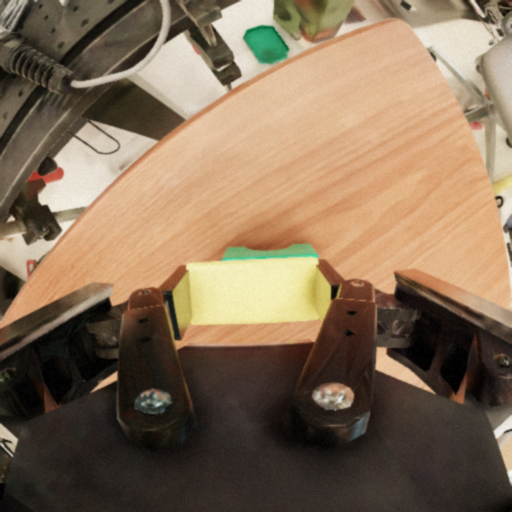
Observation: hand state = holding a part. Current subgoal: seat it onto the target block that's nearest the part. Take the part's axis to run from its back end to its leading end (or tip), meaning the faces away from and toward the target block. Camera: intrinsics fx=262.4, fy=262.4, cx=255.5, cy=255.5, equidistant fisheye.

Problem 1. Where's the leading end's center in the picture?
(253, 288)
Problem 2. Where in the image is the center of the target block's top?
(271, 278)
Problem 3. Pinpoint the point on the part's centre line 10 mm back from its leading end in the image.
(252, 291)
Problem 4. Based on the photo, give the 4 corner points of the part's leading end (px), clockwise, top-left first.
(192, 261), (312, 256), (313, 312), (196, 317)
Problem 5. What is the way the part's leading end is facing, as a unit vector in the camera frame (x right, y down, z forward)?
[0.01, -0.03, 1.00]
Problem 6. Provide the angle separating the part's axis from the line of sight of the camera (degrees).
9
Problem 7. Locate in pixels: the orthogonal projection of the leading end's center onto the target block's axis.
(273, 301)
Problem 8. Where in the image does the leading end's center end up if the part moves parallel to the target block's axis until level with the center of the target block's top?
(254, 267)
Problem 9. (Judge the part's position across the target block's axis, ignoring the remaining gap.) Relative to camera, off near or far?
Near
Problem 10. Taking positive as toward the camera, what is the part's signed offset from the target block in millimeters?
+8.0 mm
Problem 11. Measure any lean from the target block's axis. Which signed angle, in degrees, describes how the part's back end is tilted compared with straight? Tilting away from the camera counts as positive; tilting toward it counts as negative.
-14°
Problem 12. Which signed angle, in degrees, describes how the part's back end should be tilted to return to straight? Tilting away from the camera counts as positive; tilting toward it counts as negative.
+14°
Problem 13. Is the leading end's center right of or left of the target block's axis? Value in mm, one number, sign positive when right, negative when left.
-10.0
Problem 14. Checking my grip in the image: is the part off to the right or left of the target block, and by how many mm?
Left, 10.0 mm
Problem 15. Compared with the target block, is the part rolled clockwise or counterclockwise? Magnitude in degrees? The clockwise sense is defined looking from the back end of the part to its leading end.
0°
